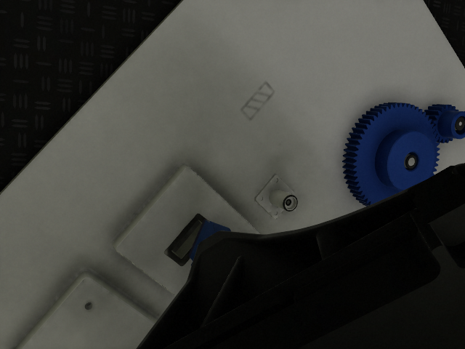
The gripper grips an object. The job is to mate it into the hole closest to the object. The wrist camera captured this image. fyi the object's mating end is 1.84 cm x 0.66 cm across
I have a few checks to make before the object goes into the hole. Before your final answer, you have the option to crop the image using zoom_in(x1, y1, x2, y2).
zoom_in(150, 180, 260, 290)
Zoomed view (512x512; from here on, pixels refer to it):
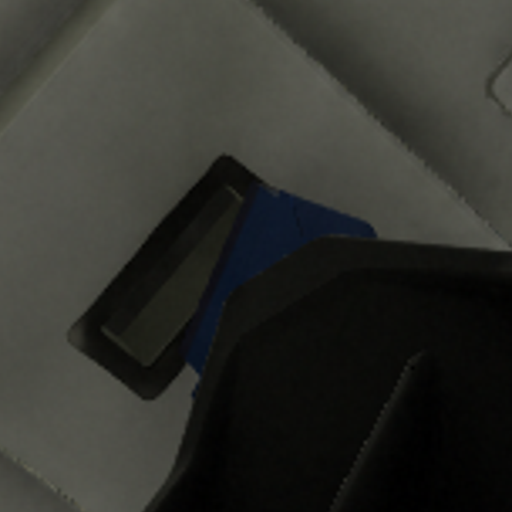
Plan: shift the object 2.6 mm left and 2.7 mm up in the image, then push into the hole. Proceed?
Not yet. That move goes the wrong way. Twist the object 19 degrees clockwise, as seen from its tail end. Shift the object 2.6 mm left and 2.7 mm down in the image. Then push it straight in.
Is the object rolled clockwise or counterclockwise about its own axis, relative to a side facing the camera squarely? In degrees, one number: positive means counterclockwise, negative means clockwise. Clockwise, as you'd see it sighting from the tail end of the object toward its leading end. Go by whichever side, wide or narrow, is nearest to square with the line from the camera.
21
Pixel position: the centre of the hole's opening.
(187, 277)
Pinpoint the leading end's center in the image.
(243, 275)
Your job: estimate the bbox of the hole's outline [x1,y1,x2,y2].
[98, 181, 274, 372]
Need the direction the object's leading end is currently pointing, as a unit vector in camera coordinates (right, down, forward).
[-0.40, -0.19, 0.89]
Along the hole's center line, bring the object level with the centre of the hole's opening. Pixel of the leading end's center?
(211, 248)
